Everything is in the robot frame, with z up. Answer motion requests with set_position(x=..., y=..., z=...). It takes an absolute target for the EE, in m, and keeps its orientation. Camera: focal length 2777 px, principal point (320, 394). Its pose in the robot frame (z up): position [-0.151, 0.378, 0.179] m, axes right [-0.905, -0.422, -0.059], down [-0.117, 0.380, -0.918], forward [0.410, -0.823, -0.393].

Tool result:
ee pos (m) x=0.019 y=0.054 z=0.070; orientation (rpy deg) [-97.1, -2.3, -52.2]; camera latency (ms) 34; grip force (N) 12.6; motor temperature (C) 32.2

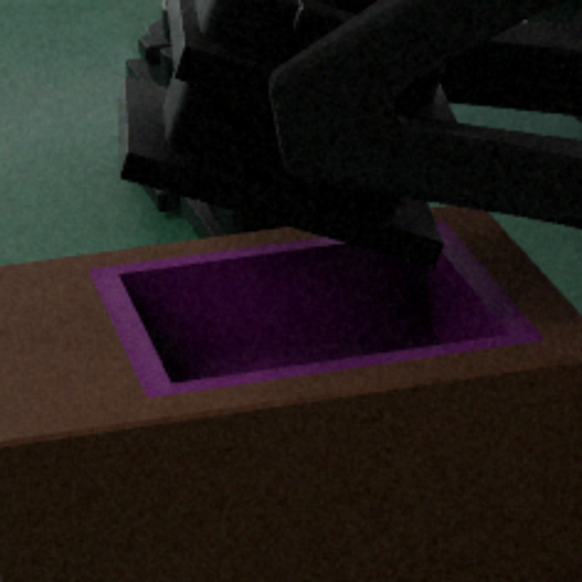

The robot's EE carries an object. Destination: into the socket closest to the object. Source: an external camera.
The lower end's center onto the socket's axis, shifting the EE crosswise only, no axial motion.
set_position(x=0.015, y=0.054, z=0.070)
